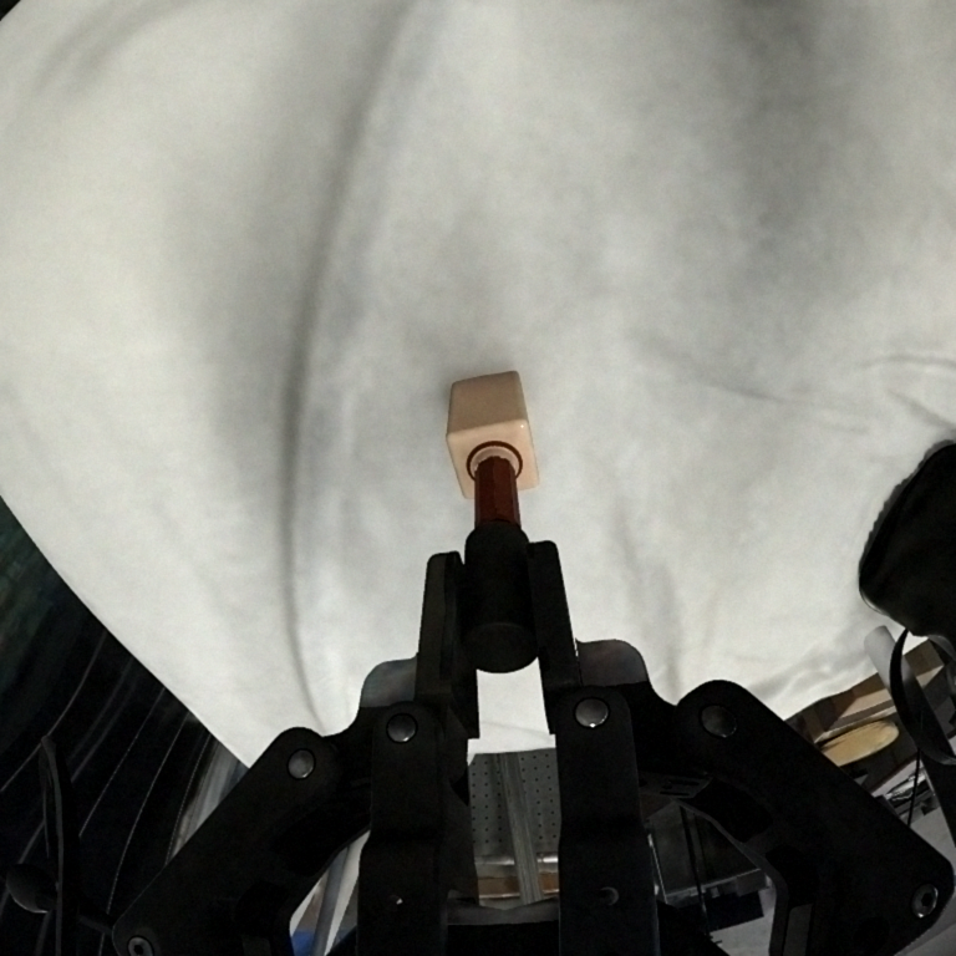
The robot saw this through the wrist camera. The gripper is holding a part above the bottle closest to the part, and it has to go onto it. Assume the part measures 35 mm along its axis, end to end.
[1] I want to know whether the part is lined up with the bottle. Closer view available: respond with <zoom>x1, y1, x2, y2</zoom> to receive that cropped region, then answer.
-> <zoom>390, 490, 610, 710</zoom>
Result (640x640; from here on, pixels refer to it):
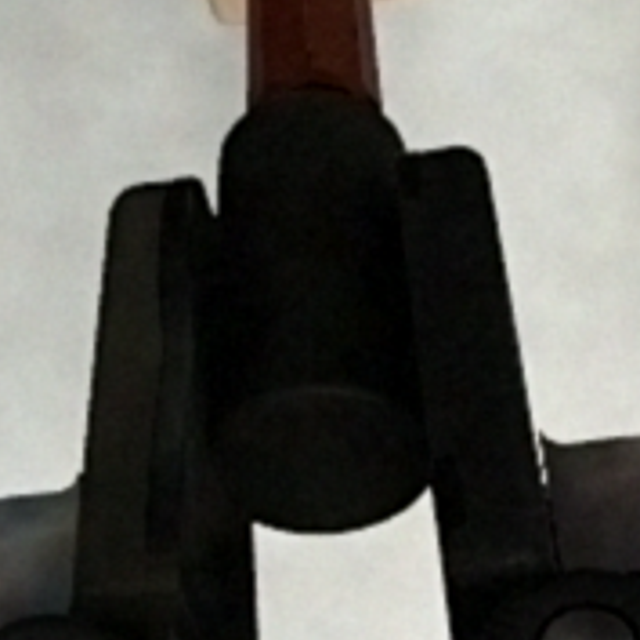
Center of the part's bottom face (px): (313, 164)
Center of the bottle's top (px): (315, 121)
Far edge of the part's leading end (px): (316, 236)
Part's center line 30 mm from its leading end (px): (320, 419)
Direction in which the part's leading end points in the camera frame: [0.01, -0.50, 0.87]
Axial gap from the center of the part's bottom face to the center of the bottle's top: 6.4 mm
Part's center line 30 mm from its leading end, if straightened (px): (325, 442)
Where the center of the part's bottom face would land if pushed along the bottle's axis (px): (310, 117)

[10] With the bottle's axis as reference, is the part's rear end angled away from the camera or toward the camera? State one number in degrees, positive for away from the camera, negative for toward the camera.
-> -5

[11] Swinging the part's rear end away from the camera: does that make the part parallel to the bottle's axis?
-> Yes

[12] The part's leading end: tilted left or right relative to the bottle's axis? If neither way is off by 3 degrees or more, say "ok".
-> ok
